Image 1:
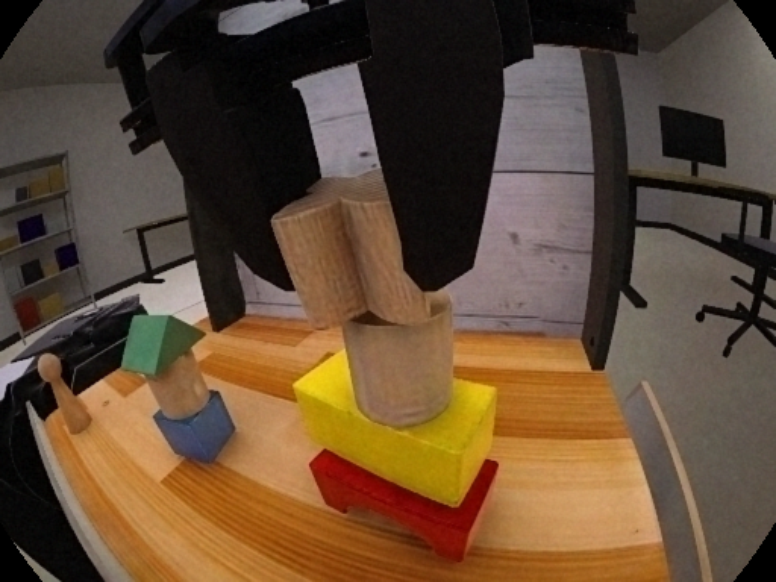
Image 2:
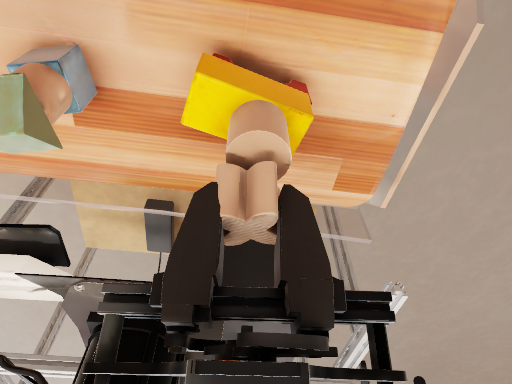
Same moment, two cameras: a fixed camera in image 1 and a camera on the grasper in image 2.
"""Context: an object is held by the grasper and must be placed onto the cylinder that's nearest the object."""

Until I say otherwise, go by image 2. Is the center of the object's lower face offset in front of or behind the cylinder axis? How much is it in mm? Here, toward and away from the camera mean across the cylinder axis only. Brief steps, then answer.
Image 2: leading end at (250, 180), cylinder at (258, 160)
Image 1: leading end at (372, 290), cylinder at (395, 300)
Let g be the gap along the axis, d the offset away from image 2's camera, and s the offset to the right in image 2
s ≈ -3.5 mm
In image 2 it looks 8.7 mm out along the axis: 0.56 g + 0.83 d + 0.02 s = 8.7
In image 1 it looks 2.7 mm out along the axis: 0.93 g - 0.36 d - 0.08 s = 2.7
Solving: g = 5.3 mm, d = 7.0 mm
Final answer: 7.0 mm behind

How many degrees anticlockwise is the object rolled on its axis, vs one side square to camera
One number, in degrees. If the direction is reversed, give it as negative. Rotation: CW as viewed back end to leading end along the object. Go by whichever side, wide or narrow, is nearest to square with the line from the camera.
+9

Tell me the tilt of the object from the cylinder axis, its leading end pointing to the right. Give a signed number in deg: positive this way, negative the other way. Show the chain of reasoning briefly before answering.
Leading end at (250, 180)
20 mm back along its center line: (249, 221)
If it were straight, that would be at (249, 212)
The difference has a component of 0.8 px to the left
At about 2.55 px/mm, that's 0.8 / 2.55 = 0.3 mm
Its back end leans asin(0.3 / 20) = 1° that way, so its leading end points to the right
Final answer: +1

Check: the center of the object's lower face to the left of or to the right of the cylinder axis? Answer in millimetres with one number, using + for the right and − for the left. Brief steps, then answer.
Leading end at (250, 180), cylinder at (258, 160)
Gap along the axis ≈ 5.3 mm
Pushed straight on, it lands at (250, 173)
Its miss has a component of 8.0 px to the left
Scale that way ≈ 2.29 px/mm
Offset = 8.0 / 2.29 = 3.5 mm
Final answer: -3.5

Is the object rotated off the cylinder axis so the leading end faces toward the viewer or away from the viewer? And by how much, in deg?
16 deg toward

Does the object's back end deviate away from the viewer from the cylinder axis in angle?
yes

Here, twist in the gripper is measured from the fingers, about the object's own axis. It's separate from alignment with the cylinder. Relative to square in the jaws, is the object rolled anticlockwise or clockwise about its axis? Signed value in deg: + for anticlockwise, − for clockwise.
+10

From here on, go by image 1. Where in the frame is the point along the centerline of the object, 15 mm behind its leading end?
(358, 231)

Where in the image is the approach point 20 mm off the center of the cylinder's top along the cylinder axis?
(387, 221)

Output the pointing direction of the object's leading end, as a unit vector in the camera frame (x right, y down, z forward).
[0.17, 0.81, 0.57]

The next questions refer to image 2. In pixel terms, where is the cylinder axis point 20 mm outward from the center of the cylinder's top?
(258, 189)

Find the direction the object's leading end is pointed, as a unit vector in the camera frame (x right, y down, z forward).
[0.01, -0.82, 0.57]

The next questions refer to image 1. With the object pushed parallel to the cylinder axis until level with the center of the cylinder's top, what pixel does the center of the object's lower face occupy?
(374, 312)

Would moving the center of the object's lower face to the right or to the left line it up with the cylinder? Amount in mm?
5.2 mm right

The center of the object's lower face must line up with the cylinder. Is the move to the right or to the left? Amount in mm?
5.2 mm right

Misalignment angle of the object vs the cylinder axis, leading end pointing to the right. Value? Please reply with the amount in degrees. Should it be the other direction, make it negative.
+5

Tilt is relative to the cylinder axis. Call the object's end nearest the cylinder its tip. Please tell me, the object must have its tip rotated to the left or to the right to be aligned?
To the left.
